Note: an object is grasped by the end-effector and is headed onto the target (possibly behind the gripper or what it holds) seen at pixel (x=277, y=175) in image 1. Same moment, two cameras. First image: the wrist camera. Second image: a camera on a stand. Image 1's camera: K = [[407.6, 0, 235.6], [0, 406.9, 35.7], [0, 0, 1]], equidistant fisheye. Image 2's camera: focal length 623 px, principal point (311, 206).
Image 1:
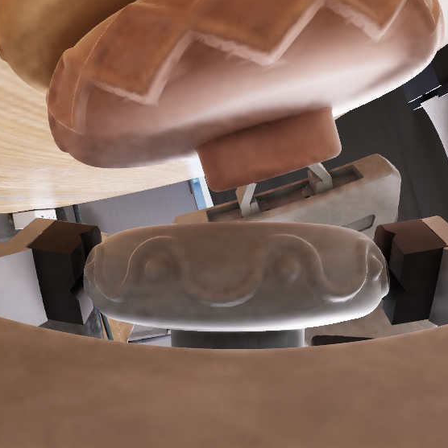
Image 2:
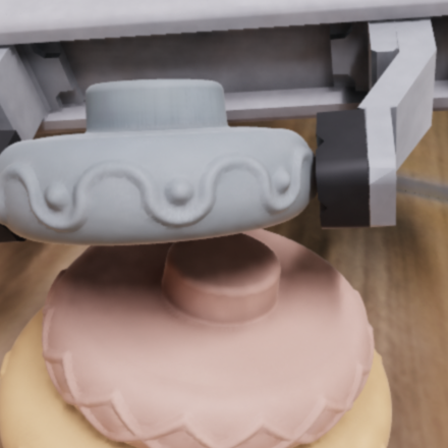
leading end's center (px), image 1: (236, 247)
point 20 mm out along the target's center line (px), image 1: (307, 273)
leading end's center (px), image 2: (165, 221)
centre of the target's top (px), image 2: (225, 256)
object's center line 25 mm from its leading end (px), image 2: (156, 93)
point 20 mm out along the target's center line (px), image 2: (238, 177)
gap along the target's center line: 13 mm
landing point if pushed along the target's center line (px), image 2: (160, 275)
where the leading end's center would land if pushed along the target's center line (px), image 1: (220, 191)
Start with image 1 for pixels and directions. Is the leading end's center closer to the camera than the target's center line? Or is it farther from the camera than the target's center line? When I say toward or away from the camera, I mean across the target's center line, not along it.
farther
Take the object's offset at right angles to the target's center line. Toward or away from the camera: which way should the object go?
Toward the camera
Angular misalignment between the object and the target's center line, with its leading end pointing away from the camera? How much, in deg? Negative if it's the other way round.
20.1
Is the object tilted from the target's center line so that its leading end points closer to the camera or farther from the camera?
farther
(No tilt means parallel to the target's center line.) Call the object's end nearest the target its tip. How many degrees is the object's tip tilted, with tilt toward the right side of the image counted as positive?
13.8°
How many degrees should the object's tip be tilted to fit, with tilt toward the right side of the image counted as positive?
-13.8°
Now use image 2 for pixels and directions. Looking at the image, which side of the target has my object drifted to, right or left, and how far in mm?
Left, 13 mm
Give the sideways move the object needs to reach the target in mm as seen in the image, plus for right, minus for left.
+13 mm
